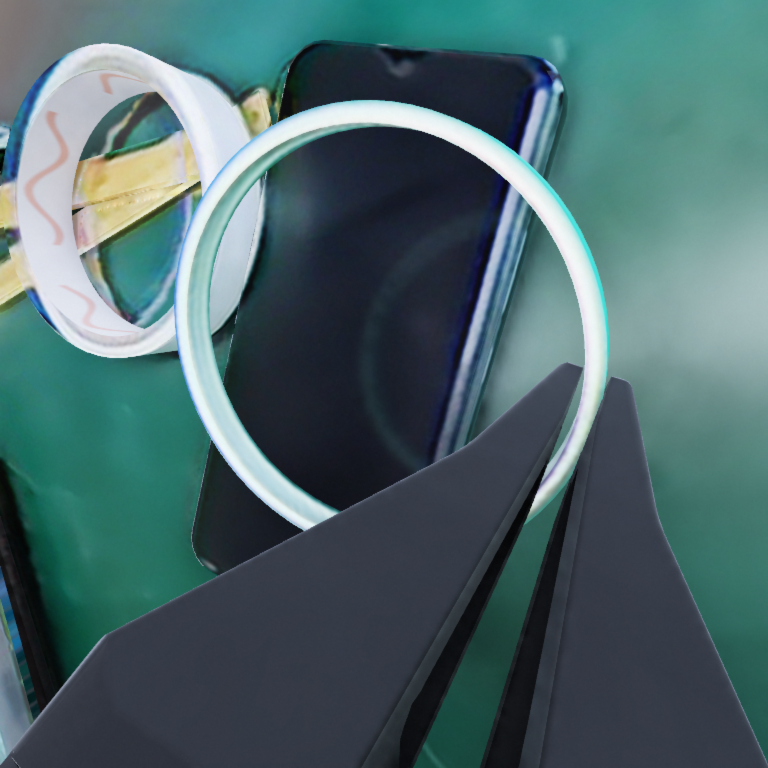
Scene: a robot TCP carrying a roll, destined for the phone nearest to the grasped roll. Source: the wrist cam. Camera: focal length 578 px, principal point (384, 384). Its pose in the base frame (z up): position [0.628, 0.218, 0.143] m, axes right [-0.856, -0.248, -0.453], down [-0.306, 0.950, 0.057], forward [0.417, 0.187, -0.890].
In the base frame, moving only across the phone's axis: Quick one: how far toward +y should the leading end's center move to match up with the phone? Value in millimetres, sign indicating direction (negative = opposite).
10.6

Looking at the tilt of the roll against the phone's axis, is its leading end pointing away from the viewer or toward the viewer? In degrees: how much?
Away, 4°

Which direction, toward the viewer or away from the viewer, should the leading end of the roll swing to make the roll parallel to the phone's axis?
Toward

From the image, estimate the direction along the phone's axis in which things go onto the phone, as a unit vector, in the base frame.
[0.00, 0.00, -1.00]

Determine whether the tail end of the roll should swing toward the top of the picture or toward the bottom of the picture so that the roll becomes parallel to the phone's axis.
Up

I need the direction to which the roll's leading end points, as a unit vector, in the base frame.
[0.13, -0.21, -0.97]

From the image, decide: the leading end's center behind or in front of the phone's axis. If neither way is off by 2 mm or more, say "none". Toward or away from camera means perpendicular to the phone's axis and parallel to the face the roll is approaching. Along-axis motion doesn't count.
In front
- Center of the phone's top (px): (339, 357)
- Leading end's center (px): (374, 346)
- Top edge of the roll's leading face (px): (346, 109)
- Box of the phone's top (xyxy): [183, 36, 571, 683]
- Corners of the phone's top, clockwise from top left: (291, 36), (571, 56), (388, 683), (183, 559)
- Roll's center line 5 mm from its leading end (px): (364, 353)
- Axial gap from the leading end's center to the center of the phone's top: 33.8 mm
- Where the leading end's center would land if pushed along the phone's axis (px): (440, 346)
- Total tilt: 14°
